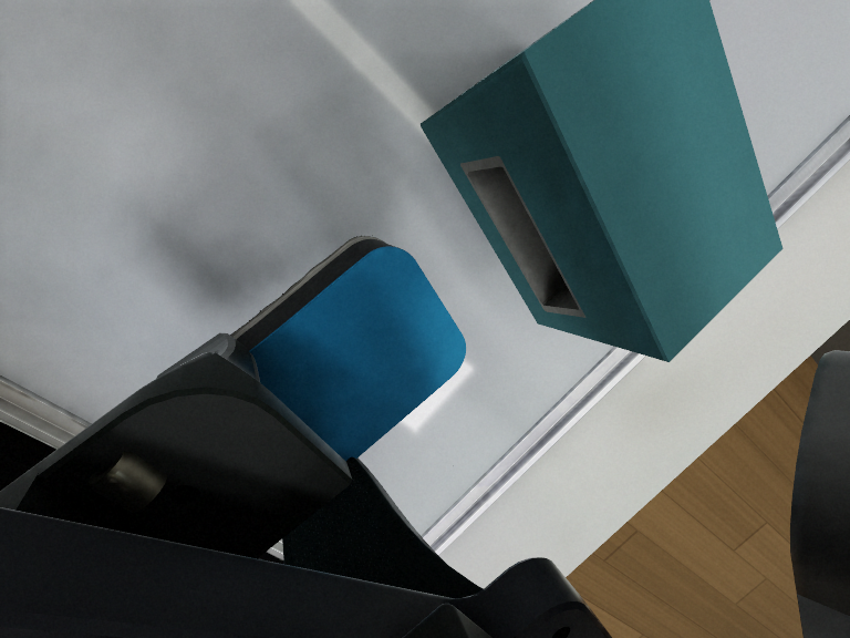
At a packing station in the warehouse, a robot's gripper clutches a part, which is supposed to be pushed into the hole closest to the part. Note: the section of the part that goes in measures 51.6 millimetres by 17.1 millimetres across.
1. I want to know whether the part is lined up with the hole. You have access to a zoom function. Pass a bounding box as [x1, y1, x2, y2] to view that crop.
[240, 40, 670, 470]
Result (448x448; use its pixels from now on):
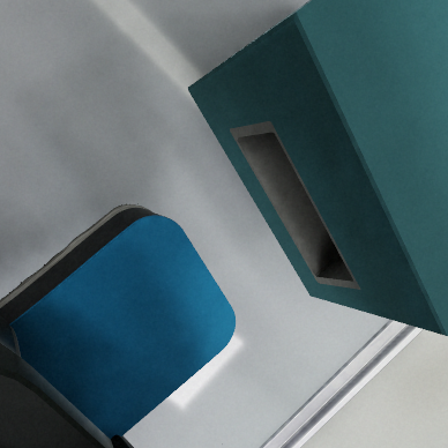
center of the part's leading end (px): (197,261)
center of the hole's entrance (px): (296,212)
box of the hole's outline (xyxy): [236, 132, 351, 281]
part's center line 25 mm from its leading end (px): (131,316)
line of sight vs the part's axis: 77°
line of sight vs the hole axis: 63°
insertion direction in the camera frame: [0.76, -0.63, 0.19]
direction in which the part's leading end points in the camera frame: [0.76, -0.63, 0.17]
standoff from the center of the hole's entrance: 33.5 mm
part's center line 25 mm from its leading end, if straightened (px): (131,316)
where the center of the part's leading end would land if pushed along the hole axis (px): (279,195)
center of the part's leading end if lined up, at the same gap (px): (214,280)
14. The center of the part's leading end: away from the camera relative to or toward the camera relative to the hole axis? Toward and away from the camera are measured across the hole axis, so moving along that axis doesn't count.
away
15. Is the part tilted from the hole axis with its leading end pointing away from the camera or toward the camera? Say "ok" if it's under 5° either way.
ok
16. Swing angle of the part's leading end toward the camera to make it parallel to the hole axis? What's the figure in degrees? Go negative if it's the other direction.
-1
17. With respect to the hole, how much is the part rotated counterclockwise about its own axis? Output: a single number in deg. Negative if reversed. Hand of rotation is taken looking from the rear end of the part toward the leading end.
-10
